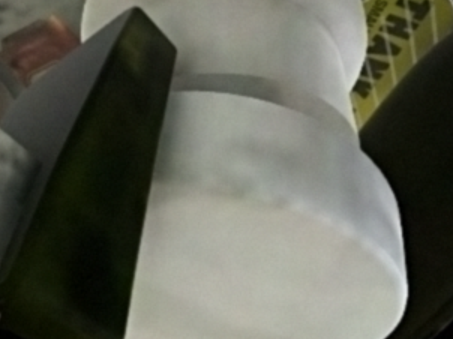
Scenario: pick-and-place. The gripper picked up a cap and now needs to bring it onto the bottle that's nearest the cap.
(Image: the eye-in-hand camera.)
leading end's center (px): [218, 233]
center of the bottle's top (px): [222, 171]
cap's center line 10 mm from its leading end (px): [203, 300]
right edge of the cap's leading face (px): [391, 254]
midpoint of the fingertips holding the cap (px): [215, 193]
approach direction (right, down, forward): [0.06, -0.81, 0.58]
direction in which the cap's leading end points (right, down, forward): [0.20, -0.69, 0.70]

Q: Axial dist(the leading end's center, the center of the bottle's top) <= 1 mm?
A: no
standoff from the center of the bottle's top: 11.0 mm
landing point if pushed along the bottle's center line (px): [220, 163]
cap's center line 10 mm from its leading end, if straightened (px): [215, 307]

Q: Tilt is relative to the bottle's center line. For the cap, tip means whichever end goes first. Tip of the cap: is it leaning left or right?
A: Right.

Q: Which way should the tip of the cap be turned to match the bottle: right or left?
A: Left

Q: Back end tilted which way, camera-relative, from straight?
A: Toward the camera.

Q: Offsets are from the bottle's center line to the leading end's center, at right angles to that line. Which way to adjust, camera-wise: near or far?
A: Far.

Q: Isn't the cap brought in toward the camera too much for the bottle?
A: Yes
